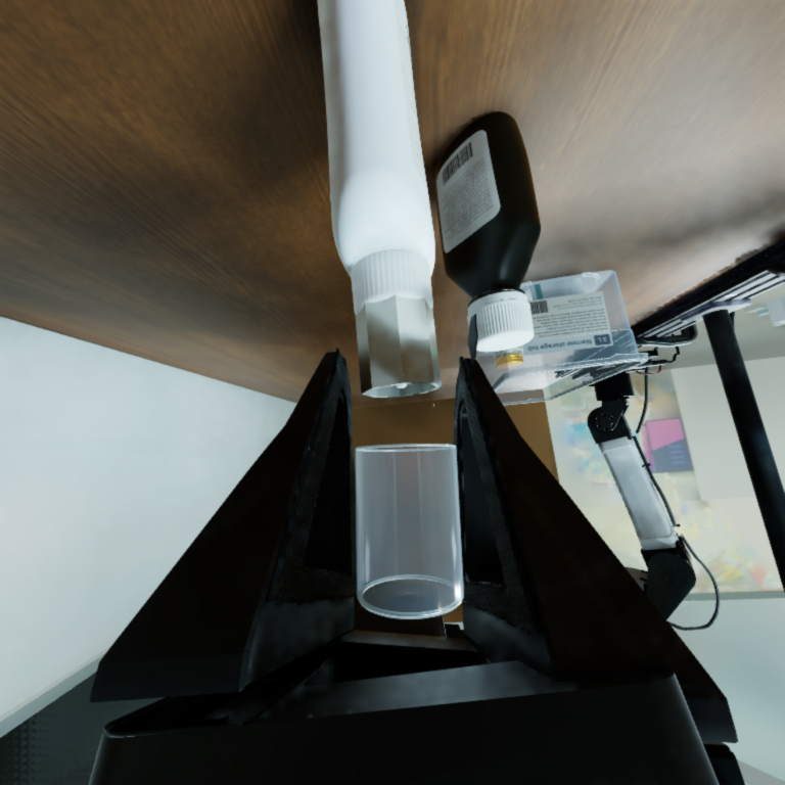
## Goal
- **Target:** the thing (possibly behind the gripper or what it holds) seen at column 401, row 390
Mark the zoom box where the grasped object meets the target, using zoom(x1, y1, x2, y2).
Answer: zoom(180, 350, 530, 700)
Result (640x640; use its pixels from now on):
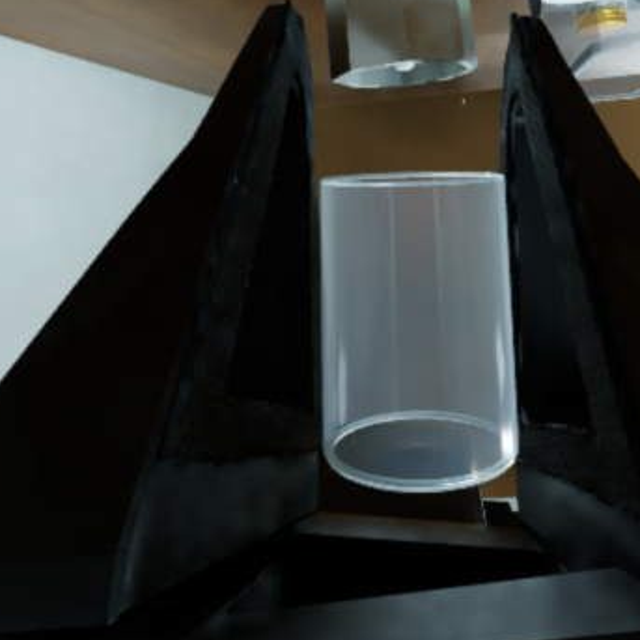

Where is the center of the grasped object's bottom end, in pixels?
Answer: [411, 177]

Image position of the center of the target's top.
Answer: [404, 75]

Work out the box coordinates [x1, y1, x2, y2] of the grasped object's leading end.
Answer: [320, 171, 503, 182]

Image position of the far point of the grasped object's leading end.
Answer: [411, 181]

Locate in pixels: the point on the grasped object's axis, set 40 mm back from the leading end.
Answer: [420, 437]

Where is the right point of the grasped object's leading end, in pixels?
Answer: [503, 174]

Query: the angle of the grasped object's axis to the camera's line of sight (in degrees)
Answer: 87.0°

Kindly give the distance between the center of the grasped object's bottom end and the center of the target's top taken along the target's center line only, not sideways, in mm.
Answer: 17.7 mm

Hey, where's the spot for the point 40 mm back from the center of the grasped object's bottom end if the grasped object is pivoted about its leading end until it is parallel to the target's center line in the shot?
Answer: [436, 431]

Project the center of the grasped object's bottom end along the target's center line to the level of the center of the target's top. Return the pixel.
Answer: [401, 75]

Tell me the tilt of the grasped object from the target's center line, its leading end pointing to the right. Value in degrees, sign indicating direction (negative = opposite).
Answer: 3.7

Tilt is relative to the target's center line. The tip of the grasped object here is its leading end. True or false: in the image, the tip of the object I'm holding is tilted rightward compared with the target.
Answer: True

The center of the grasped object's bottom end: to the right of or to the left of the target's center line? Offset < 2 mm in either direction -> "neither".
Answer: neither

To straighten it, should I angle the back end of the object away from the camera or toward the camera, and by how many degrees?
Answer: Away from the camera, 3.3 degrees

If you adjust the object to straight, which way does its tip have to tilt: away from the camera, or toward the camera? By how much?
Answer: Toward the camera, 3.3 degrees

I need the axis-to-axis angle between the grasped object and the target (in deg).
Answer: 4.9°
